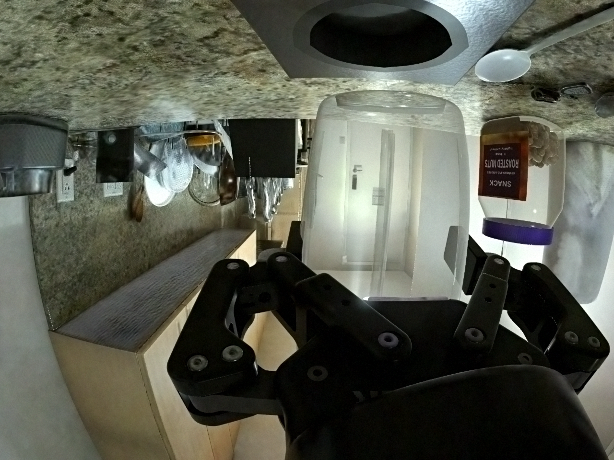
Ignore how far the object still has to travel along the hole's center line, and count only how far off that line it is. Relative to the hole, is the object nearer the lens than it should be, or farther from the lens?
Nearer
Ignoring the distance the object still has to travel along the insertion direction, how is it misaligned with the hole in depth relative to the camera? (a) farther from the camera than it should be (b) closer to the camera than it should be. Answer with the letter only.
b
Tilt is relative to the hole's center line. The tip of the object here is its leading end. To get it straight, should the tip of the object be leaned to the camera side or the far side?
Lean it 8° to the far side.
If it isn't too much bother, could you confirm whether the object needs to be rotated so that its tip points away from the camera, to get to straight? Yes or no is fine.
Yes
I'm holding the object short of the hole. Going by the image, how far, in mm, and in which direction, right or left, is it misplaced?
4.8 mm, right
